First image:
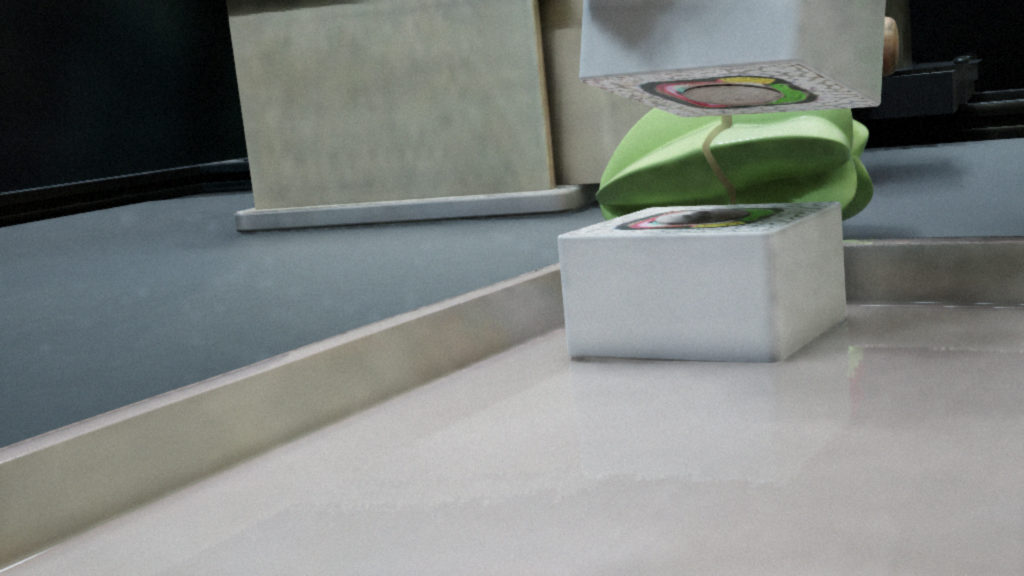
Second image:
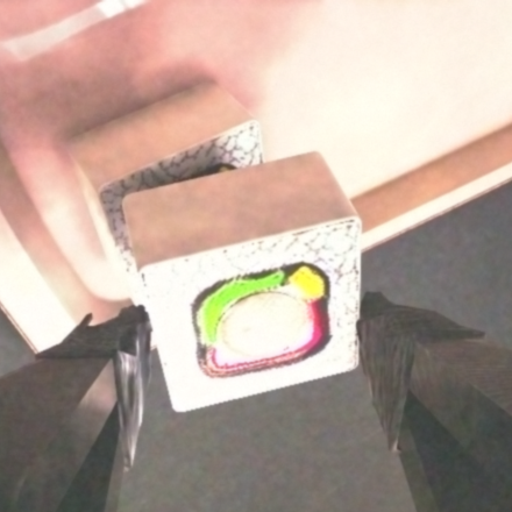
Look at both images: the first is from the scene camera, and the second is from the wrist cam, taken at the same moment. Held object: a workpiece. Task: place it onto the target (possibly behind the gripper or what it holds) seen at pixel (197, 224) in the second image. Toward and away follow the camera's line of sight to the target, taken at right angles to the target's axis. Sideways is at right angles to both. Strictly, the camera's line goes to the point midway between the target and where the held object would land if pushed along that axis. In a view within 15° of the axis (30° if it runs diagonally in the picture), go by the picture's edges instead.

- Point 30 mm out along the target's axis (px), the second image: (263, 307)
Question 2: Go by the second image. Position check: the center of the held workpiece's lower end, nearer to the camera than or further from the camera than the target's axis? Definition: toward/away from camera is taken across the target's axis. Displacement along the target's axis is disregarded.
Nearer
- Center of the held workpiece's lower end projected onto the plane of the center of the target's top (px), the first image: (739, 213)
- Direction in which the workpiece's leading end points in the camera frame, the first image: [-0.06, 1.00, -0.02]
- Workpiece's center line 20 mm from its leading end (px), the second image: (258, 320)
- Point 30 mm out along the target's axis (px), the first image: (689, 33)
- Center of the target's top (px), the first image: (702, 215)
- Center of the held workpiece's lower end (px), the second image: (232, 250)
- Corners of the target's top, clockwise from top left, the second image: (95, 189), (261, 117), (280, 252), (140, 318)
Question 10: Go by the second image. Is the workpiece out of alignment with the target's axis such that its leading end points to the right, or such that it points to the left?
Right
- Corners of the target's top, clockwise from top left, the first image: (551, 233), (648, 204), (845, 197), (770, 228)
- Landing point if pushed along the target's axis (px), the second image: (190, 200)
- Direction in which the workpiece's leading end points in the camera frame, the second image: [-0.21, -0.69, 0.69]
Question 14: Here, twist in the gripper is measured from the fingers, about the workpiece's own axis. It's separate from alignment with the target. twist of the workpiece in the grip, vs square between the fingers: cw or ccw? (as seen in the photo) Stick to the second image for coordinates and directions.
ccw
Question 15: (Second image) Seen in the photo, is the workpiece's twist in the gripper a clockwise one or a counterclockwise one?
It's a counterclockwise twist.
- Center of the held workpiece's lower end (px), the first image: (732, 96)
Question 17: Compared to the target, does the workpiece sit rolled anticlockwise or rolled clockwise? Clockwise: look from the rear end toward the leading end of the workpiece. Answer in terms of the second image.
Clockwise
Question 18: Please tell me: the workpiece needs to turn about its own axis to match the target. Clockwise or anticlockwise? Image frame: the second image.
Anticlockwise
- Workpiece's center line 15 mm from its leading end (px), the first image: (736, 5)
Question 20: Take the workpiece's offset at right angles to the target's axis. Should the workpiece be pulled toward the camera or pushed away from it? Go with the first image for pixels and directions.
pushed
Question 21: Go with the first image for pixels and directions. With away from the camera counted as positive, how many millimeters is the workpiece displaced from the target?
-2.4 mm
